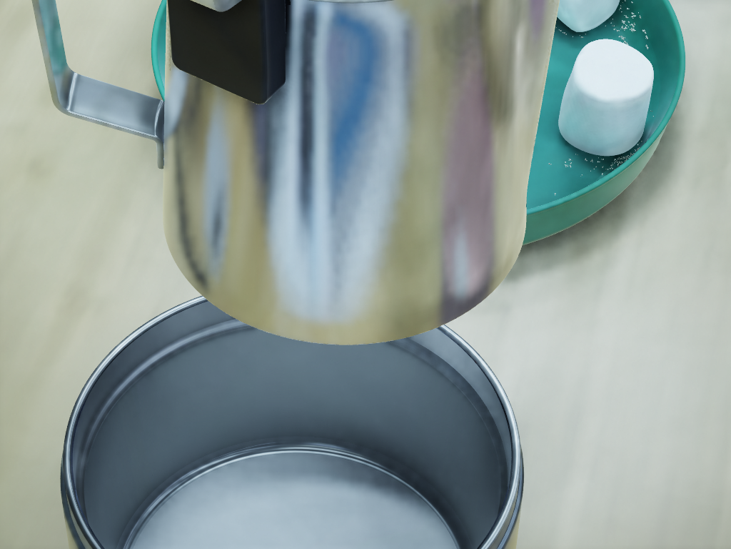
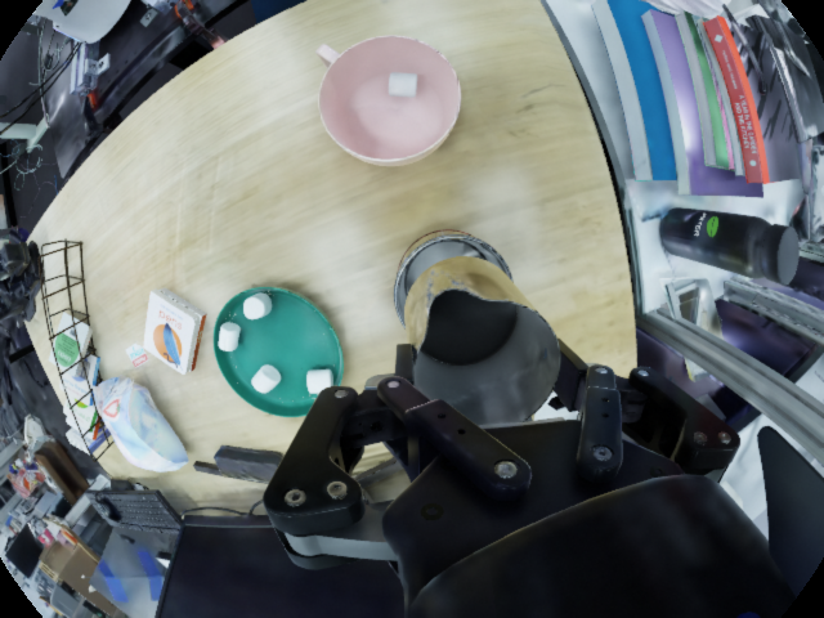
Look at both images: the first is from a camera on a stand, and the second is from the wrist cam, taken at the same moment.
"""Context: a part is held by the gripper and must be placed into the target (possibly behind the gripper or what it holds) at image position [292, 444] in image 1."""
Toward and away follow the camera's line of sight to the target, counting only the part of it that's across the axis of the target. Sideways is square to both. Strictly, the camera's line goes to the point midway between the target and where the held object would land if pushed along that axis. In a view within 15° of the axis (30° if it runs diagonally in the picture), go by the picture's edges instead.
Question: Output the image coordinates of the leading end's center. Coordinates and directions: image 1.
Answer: [344, 212]
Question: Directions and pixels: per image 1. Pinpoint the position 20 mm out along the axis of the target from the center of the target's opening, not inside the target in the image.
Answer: [291, 391]
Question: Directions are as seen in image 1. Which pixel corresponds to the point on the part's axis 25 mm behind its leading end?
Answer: [345, 126]
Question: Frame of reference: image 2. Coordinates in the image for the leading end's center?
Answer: [462, 314]
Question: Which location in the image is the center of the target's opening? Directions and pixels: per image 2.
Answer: [455, 297]
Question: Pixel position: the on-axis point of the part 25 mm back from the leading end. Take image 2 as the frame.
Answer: [468, 327]
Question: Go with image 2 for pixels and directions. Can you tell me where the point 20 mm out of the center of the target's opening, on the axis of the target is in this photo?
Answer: [458, 303]
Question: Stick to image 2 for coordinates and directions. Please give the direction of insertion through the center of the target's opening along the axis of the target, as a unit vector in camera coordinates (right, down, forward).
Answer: [0.00, -0.30, 0.95]
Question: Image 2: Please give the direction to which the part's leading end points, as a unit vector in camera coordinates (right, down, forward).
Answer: [0.00, -0.30, 0.95]
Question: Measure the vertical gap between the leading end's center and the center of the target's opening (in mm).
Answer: 80.8
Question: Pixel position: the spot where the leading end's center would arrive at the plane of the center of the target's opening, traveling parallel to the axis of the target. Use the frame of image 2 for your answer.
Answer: [449, 286]
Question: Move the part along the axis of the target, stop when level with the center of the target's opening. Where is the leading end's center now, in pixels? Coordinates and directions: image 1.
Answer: [341, 447]
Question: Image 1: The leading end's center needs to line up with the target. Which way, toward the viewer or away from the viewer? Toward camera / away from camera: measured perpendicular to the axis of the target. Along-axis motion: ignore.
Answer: away
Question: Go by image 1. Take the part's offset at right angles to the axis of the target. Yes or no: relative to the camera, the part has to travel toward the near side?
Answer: No
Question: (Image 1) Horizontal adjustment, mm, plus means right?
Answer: -12.1 mm
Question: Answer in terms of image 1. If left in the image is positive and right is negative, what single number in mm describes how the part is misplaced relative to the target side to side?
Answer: -12.1 mm
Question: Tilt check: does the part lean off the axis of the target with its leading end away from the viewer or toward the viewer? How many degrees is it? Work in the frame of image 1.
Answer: 0.1 degrees toward
